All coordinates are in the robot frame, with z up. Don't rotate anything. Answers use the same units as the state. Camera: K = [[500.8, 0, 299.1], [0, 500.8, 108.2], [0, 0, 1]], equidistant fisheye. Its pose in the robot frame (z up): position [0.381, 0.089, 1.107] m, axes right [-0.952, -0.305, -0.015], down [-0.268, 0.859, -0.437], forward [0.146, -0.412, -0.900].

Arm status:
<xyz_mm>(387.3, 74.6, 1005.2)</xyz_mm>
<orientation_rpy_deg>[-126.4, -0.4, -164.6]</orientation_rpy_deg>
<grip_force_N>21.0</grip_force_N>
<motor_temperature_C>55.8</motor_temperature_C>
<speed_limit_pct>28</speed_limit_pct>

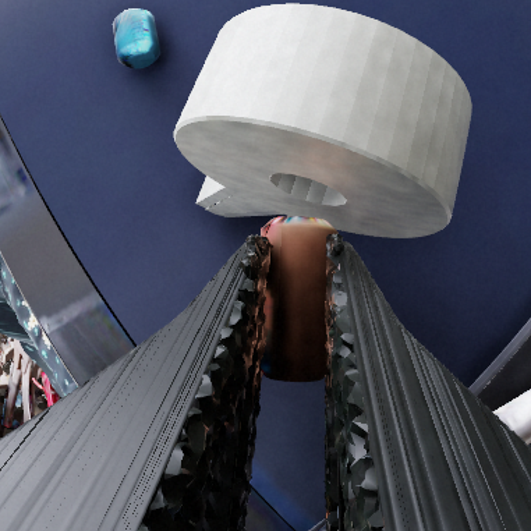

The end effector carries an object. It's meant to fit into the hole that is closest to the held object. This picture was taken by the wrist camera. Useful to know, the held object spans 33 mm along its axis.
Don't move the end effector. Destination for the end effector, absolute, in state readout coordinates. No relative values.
(387.3, 74.6, 1005.2)
